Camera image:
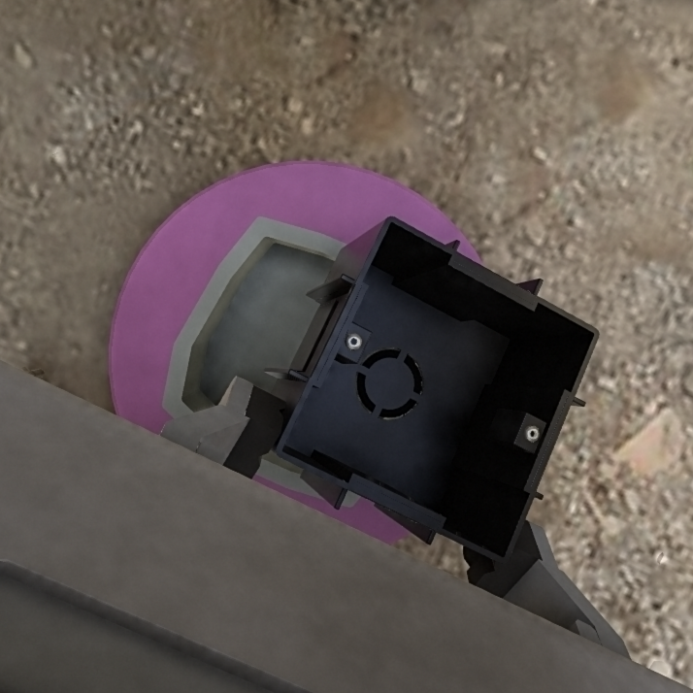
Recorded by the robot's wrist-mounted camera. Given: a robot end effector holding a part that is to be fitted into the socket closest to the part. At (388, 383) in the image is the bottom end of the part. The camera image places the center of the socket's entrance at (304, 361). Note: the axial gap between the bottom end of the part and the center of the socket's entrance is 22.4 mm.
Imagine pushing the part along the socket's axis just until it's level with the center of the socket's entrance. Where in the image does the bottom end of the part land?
(384, 374)
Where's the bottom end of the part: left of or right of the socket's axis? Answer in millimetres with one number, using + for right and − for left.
+28
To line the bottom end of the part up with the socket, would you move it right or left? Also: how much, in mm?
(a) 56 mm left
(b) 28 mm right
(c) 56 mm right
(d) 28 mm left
d
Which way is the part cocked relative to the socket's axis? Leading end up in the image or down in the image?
Down
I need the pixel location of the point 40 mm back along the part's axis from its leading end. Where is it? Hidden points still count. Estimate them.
(438, 388)
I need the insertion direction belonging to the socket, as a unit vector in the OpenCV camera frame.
[0.06, -0.01, 1.00]
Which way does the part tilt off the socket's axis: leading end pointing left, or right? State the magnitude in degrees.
Left, 15 degrees
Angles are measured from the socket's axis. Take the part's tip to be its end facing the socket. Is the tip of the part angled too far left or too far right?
Too far left
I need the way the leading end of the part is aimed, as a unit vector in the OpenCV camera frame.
[-0.20, 0.09, 0.98]
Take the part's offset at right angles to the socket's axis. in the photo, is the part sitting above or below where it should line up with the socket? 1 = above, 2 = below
2
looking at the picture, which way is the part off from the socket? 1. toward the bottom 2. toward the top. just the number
1
